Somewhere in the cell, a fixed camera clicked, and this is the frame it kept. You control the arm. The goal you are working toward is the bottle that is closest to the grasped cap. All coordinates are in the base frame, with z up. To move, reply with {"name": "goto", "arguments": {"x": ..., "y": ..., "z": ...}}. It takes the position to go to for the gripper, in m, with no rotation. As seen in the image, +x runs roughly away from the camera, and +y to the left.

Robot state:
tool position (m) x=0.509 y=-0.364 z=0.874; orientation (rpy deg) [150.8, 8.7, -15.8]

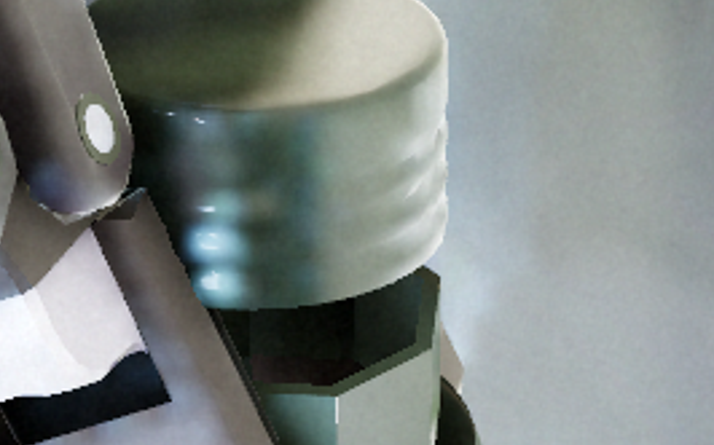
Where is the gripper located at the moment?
x=0.509 y=-0.364 z=0.874

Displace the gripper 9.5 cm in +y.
{"name": "goto", "arguments": {"x": 0.509, "y": -0.269, "z": 0.874}}
